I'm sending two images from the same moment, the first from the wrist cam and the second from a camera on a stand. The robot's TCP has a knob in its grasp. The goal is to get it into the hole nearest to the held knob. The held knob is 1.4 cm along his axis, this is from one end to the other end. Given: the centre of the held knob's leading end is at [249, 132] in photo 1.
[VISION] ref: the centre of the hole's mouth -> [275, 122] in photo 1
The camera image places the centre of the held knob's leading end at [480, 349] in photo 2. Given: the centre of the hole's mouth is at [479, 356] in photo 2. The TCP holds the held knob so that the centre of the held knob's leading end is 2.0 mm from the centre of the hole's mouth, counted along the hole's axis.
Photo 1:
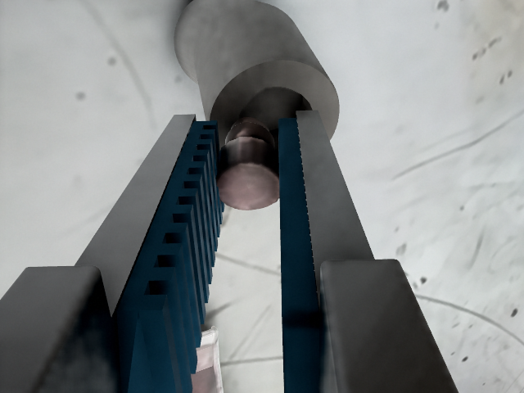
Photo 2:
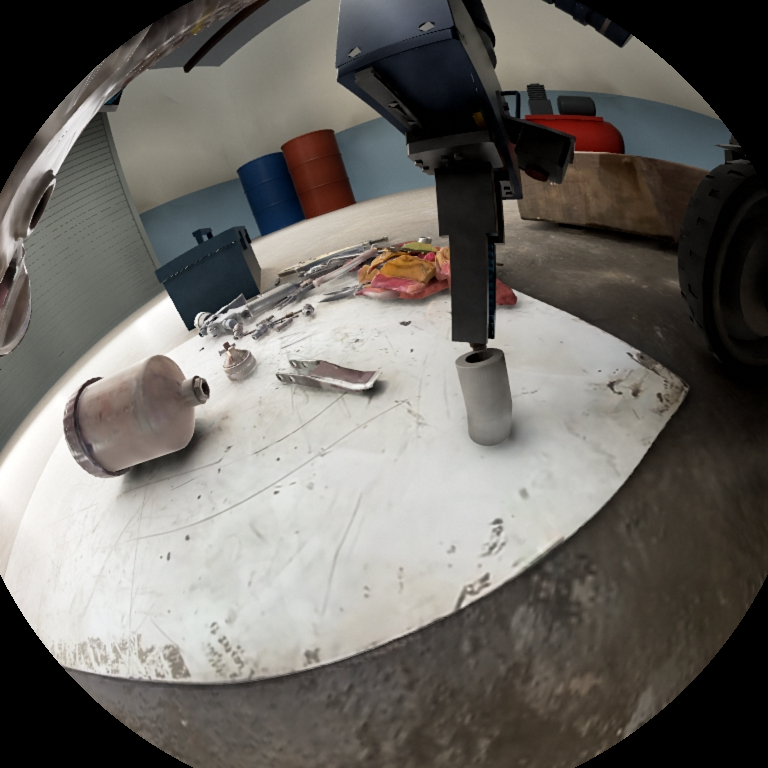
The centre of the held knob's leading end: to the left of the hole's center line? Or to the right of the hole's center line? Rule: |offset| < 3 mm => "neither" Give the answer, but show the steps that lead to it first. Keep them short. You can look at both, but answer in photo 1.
Leading end at [249, 132], hole at [275, 122]
Gap along the axis ≈ 2.0 mm
Pushed straight in, it lands at [247, 126]
Its miss has a component of 27.4 px to the left
Scale that way ≈ 5.51 px/mm
Offset = 27.4 / 5.51 = 5.0 mm
Answer: left
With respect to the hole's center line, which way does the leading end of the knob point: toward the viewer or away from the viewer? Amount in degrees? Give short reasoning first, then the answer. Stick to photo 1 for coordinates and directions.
Leading end at [249, 132]
10 mm back along its center line: [247, 171]
If it were straight, that would be at [260, 165]
The difference has a component of 2.4 px away from the viewer
At about 4.82 px/mm, that's 2.4 / 4.82 = 0.5 mm
Its rear end leans asin(0.5 / 10) = 3° that way, so its leading end points toward the viewer
Answer: 3° toward
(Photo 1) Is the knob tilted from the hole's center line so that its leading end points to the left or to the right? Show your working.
Leading end at [249, 132]
10 mm back along its center line: [247, 171]
If it were straight, that would be at [260, 165]
The difference has a component of 13.7 px to the left
At about 6.08 px/mm, that's 13.7 / 6.08 = 2.3 mm
Its rear end leans asin(2.3 / 10) = 13° that way, so its leading end points to the right
Answer: right
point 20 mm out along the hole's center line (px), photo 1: [302, 190]
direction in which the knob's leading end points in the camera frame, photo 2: [0.29, 0.95, 0.10]
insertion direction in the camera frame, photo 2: [0.31, 0.89, 0.33]
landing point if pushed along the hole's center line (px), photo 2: [480, 353]
